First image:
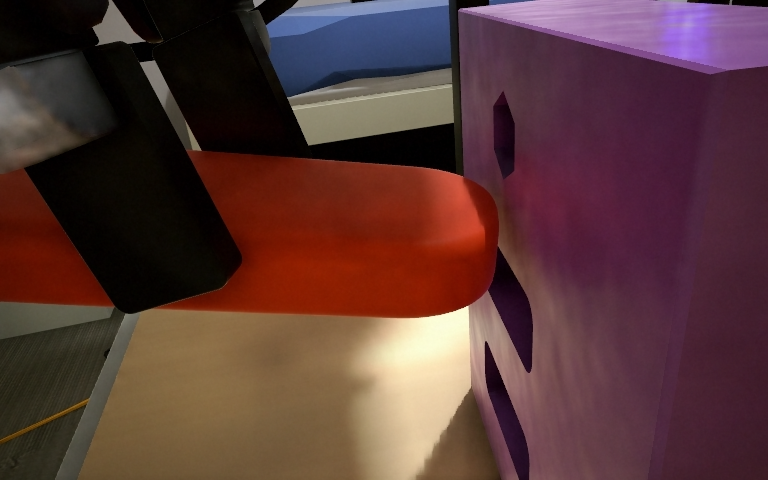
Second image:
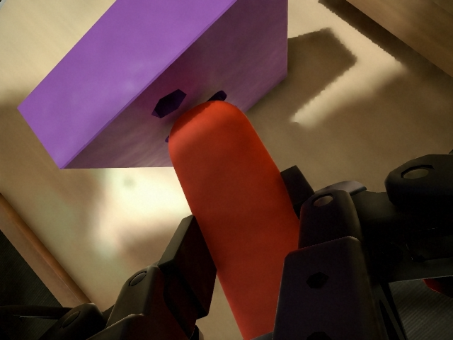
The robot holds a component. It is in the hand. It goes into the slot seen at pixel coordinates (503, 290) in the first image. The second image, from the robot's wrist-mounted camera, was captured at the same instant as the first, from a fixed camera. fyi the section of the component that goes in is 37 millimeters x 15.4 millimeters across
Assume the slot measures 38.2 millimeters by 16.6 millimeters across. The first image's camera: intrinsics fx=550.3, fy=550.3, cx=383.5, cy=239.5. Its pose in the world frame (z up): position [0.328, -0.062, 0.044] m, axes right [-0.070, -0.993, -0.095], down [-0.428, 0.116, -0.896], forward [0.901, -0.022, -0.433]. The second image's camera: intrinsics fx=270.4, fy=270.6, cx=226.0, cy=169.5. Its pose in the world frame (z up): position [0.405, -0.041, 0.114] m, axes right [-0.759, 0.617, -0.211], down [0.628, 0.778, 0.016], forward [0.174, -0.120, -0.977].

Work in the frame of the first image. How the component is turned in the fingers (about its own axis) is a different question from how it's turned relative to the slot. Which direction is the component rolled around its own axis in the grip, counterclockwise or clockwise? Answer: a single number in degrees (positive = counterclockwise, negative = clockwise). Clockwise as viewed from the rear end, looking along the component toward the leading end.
-3
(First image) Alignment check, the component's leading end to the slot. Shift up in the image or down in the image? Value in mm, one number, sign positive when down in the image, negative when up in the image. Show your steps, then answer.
Leading end at (496, 239), slot at (503, 290)
Gap along the axis ≈ 2.3 mm
Pushed straight in, it lands at (508, 238)
Its miss has a component of 51.3 px up in the image
Scale that way ≈ 5.05 px/mm
Offset = 51.3 / 5.05 = 10.2 mm
=> 10.2
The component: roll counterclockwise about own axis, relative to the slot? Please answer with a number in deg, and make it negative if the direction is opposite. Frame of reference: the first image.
-4
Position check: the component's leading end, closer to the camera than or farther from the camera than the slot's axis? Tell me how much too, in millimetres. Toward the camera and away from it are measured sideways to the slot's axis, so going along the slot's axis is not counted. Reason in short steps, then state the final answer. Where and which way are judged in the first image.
The first image: leading end at (496, 239), slot at (503, 290)
The second image: leading end at (195, 111), slot at (196, 118)
Let g be the gap along the axis, d the offset away from the first image's camera, and s the offset downward in the first image
s ≈ -10.2 mm
In the first image it looks -0.1 mm out along the axis: 0.98 g + 0.22 d + 0.01 s = -0.1
In the second image it looks 1.7 mm across the axis (right is positive): -0.79 d + 0.62 s = 1.7
Solving: g = 2.3 mm, d = -10.2 mm
=> 10.2 mm closer
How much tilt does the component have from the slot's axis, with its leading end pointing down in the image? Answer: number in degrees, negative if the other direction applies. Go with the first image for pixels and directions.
10
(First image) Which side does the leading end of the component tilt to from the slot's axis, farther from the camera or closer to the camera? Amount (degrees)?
6 degrees closer
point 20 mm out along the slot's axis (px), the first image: (407, 302)
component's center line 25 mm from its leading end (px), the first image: (366, 232)
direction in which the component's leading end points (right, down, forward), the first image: [0.99, 0.06, -0.10]
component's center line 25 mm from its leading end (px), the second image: (219, 159)
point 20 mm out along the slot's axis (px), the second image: (220, 148)
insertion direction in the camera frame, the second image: [-0.62, -0.78, 0.12]
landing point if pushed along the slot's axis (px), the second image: (192, 107)
